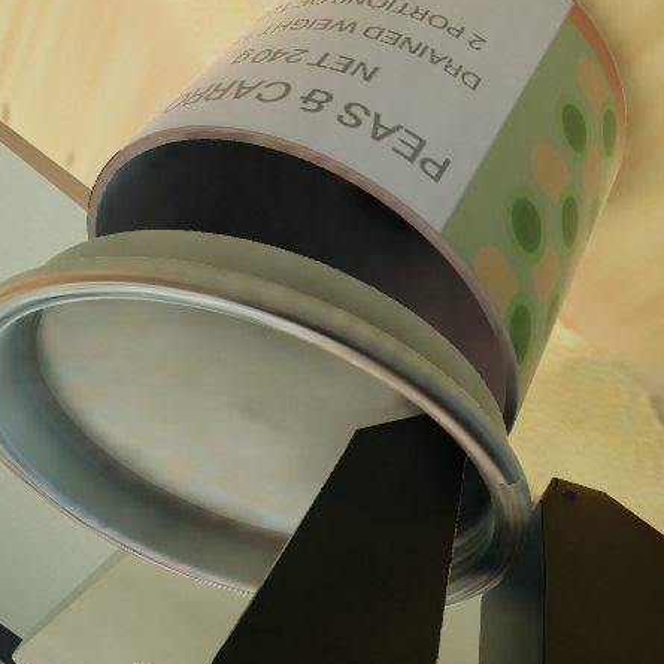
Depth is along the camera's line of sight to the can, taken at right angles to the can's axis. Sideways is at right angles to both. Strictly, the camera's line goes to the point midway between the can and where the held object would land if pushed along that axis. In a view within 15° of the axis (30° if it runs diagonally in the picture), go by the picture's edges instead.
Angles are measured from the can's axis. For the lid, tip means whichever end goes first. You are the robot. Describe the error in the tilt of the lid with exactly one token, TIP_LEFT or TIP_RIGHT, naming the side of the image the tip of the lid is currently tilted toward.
TIP_LEFT

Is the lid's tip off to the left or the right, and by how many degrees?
The left, 10.9°

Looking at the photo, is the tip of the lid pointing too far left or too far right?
It's pointing too far left.

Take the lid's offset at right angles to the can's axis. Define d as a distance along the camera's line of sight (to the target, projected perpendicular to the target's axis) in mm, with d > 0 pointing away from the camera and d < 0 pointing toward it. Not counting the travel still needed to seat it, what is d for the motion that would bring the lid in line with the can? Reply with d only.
5.8

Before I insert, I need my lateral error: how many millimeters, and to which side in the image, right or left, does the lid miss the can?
2.2 mm, right
